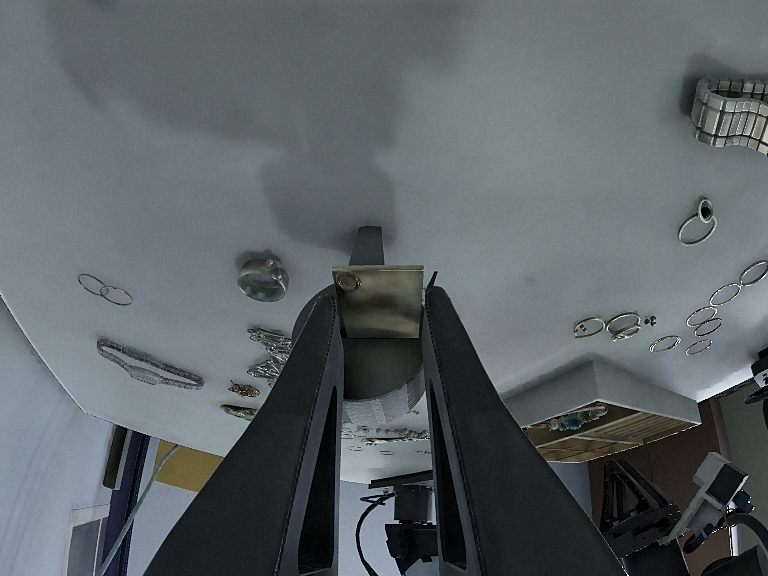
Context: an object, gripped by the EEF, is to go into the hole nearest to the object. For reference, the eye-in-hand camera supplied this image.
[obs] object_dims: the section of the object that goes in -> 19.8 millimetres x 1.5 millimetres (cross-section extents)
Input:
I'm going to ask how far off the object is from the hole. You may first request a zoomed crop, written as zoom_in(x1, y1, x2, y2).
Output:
zoom_in(250, 190, 460, 400)
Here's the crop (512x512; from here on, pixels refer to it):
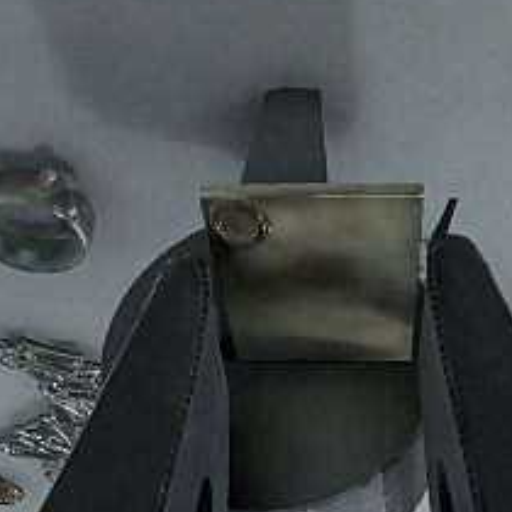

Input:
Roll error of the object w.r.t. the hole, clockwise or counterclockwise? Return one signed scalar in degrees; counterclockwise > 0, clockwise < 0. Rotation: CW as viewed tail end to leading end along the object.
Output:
+1

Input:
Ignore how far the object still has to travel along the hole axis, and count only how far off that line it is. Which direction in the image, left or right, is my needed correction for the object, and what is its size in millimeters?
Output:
Left, 5.8 mm

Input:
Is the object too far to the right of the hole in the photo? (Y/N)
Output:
Y

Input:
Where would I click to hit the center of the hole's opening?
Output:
[268, 348]

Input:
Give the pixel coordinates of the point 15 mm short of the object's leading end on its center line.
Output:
[310, 283]

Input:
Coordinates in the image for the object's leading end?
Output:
[324, 357]

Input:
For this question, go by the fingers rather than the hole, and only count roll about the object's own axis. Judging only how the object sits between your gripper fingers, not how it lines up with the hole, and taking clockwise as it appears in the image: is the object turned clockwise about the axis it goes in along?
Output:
Yes

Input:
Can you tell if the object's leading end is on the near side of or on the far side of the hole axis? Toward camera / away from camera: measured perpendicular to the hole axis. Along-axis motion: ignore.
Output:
near side

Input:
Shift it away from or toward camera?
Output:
Away

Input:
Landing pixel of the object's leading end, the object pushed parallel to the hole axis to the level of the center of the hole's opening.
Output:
[325, 362]

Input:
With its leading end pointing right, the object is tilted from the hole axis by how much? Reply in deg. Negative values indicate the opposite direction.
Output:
0

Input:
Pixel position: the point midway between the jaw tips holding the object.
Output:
[319, 282]

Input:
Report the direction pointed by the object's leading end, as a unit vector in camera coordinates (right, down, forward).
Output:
[0.09, 0.57, 0.81]
